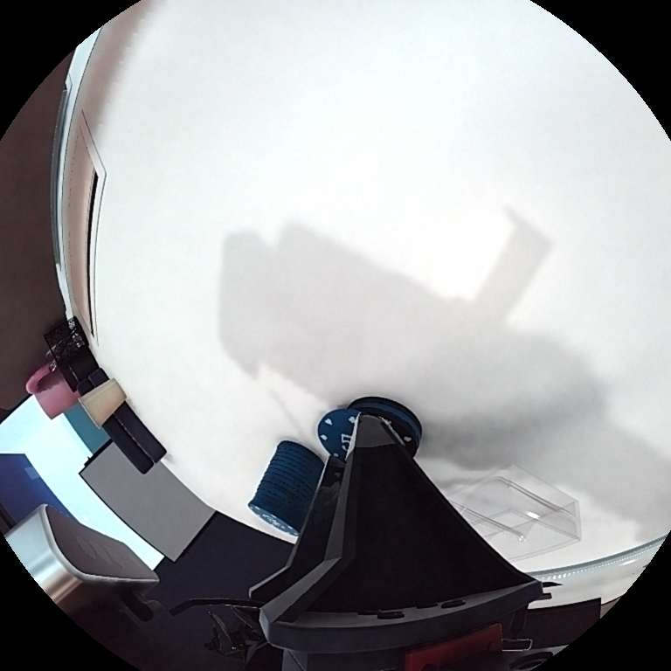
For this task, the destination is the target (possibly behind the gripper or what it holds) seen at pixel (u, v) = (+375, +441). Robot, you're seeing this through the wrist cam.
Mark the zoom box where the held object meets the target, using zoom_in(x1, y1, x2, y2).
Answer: zoom_in(300, 330, 470, 500)
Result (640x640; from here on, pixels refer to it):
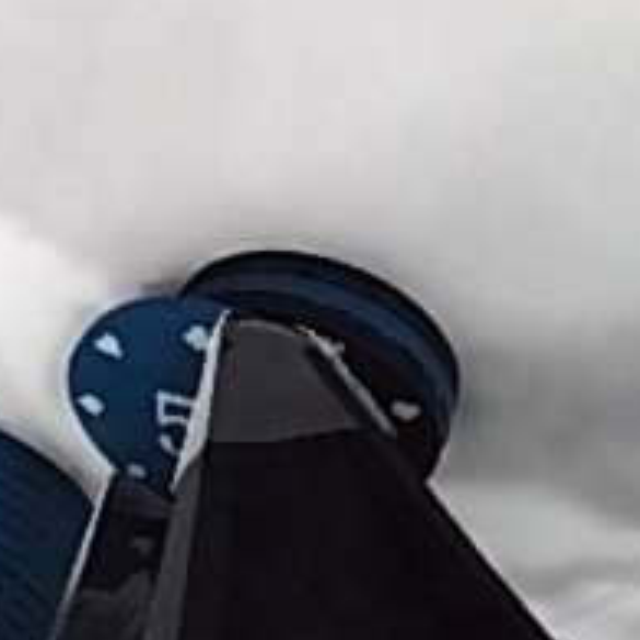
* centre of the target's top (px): (285, 420)
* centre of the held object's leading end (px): (221, 417)
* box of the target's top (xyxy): [141, 310, 440, 509]
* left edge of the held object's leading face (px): (79, 349)
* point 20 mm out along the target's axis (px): (225, 554)
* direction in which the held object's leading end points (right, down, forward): [0.43, -0.44, 0.79]
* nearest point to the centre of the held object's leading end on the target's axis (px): (275, 445)
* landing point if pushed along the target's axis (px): (233, 393)
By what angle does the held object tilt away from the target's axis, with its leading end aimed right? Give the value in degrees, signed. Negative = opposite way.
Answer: +1
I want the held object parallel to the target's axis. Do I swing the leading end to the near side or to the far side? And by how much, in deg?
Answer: near side, 3 degrees
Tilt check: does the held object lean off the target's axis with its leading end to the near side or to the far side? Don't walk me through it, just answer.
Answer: far side
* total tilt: 4 degrees
